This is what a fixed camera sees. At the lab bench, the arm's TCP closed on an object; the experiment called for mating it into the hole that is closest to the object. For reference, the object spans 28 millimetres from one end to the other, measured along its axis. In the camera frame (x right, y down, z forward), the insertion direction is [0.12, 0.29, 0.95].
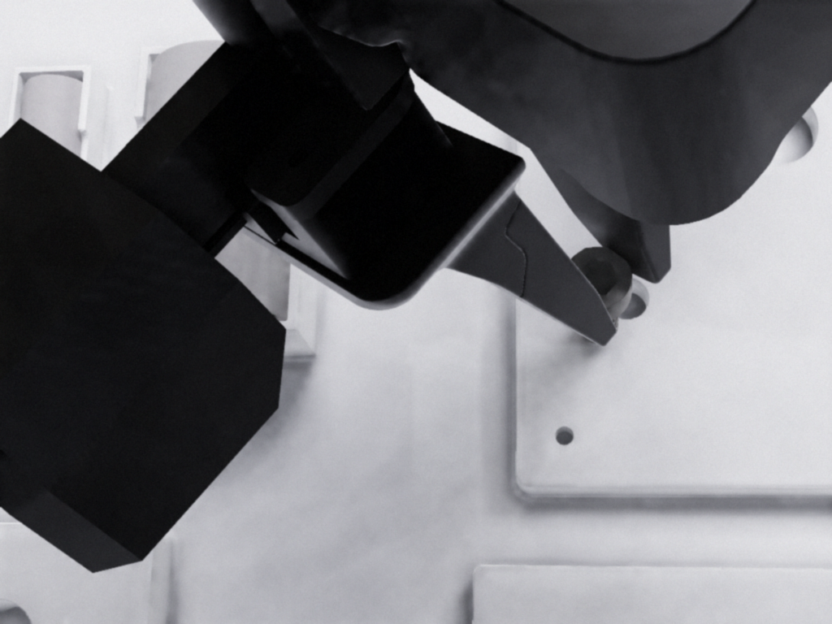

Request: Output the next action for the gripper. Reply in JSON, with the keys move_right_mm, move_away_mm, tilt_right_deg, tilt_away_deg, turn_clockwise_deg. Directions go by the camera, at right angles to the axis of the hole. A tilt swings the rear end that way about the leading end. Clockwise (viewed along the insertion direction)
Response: {"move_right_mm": 5.6, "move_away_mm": 6.9, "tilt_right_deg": 1, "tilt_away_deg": -2, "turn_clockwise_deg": 0}
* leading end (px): (598, 325)
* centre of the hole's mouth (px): (626, 298)
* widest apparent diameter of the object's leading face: 40 px
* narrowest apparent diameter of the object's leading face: 37 px
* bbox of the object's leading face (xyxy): [578, 306, 618, 344]
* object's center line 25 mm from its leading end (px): (597, 283)
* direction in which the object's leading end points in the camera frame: [0.13, 0.33, 0.94]
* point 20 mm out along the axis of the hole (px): (629, 267)
